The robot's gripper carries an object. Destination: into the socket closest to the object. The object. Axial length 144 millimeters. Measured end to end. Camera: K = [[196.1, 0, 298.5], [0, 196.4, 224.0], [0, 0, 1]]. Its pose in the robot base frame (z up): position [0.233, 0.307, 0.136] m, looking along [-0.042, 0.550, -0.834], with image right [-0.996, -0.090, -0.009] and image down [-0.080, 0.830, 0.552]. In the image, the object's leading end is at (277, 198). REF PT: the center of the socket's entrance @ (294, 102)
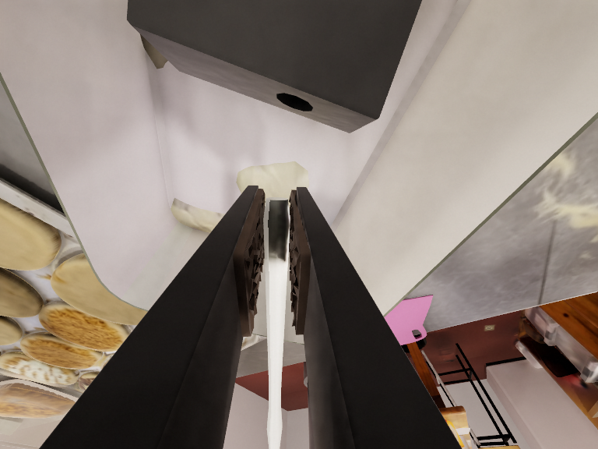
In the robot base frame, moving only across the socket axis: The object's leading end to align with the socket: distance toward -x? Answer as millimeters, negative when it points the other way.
-2.4
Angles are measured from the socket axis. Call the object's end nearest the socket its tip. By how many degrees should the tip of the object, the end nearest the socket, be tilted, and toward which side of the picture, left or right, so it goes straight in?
14° to the right
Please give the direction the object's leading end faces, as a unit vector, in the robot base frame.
[0.04, -0.95, -0.32]
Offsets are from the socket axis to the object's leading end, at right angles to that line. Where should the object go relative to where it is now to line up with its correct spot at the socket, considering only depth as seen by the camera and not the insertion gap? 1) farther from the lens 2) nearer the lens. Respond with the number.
2
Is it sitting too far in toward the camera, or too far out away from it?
Too far out away from it
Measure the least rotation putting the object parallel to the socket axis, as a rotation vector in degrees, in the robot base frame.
[0, 5, -14]
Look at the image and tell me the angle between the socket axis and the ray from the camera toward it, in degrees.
74°
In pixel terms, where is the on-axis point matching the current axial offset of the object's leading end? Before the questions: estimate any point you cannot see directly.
(269, 197)
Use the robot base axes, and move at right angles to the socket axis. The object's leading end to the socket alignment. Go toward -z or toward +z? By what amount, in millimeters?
+z, 1.8 mm
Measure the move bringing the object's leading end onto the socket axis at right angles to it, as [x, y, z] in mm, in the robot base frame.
[2.4, -1.1, 1.8]
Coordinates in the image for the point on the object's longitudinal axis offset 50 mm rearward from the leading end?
(275, 317)
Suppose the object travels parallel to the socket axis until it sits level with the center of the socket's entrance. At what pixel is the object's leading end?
(302, 107)
